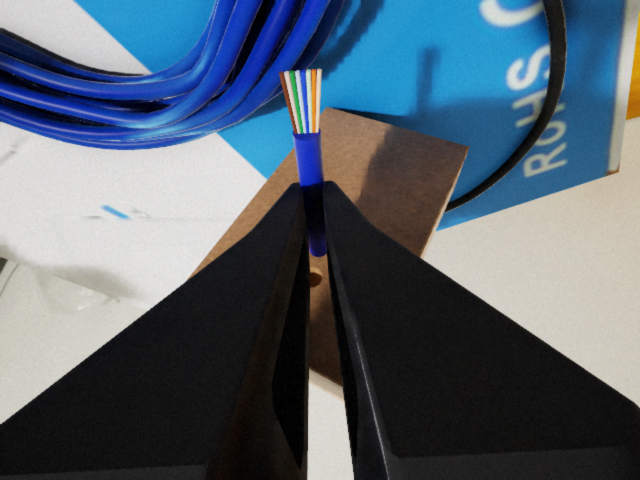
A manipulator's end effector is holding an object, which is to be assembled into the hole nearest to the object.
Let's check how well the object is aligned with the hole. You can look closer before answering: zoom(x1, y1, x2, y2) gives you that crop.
zoom(240, 180, 390, 330)
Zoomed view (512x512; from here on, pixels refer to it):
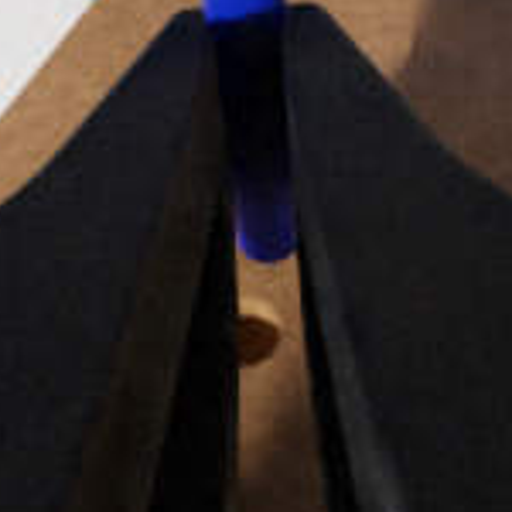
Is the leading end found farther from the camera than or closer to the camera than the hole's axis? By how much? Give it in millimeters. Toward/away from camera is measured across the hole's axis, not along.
farther, 1 mm
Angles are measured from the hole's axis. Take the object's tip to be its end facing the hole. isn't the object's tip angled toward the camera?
yes
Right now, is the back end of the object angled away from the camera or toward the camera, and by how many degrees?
Away from the camera, 4 degrees
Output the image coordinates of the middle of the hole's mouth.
(242, 331)
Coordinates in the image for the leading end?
(269, 235)
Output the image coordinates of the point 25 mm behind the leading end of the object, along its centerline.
(248, 34)
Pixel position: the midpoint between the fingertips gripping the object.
(254, 70)
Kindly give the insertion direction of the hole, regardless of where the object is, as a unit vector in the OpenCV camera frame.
[0.07, 0.55, 0.83]
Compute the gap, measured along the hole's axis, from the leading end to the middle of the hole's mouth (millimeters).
14 mm
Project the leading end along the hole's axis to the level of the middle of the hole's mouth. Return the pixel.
(280, 311)
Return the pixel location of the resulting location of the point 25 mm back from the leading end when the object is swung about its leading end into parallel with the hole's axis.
(244, 53)
